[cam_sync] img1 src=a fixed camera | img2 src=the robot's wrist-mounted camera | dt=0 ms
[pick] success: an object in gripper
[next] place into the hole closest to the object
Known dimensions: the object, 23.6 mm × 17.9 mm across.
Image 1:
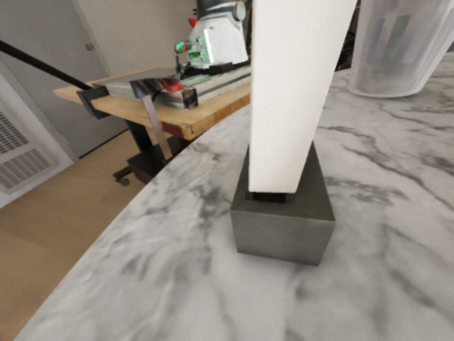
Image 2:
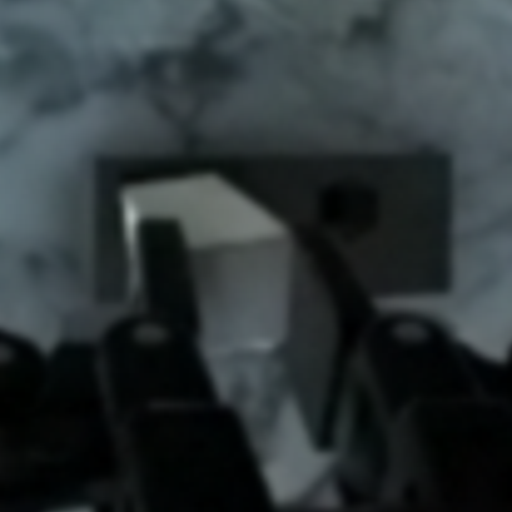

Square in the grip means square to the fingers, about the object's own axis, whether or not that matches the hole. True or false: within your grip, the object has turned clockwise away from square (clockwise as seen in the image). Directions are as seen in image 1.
False

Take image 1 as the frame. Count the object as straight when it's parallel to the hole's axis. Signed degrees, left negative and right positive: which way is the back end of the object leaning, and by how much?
+4°

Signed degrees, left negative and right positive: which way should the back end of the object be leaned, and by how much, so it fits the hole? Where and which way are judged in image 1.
-4°

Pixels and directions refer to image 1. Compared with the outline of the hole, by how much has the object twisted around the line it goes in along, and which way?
Anticlockwise, 7°.

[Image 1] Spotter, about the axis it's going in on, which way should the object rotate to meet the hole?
Clockwise

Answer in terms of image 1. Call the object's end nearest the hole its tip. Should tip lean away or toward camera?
toward

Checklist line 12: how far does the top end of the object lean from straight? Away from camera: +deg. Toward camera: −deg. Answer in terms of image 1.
-6°
